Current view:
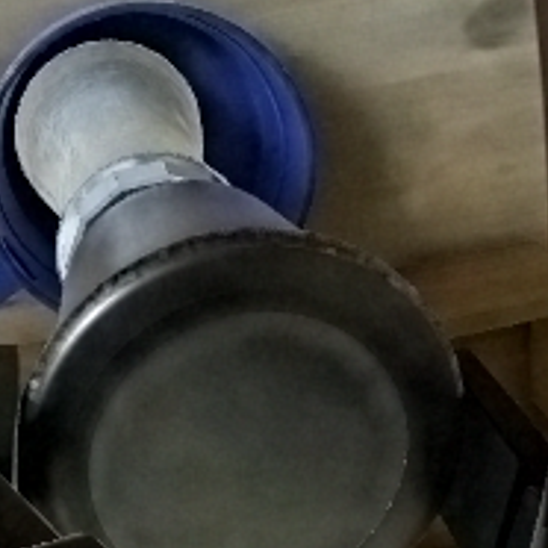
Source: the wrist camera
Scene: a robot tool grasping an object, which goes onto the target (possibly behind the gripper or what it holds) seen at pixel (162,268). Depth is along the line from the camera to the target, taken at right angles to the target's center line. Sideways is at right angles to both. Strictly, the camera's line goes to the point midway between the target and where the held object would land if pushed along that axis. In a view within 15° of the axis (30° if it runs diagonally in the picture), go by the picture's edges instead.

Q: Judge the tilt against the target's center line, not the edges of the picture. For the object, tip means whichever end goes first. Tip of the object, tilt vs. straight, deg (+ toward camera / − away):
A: -2°

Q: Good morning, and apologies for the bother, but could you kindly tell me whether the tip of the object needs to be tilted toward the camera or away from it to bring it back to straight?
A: Toward

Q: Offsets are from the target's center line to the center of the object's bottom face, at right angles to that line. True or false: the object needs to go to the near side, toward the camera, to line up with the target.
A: False

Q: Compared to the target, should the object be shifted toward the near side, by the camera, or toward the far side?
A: Toward the far side, 7.2 mm.

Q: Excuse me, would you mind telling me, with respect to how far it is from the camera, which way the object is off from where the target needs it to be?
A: Too near the camera
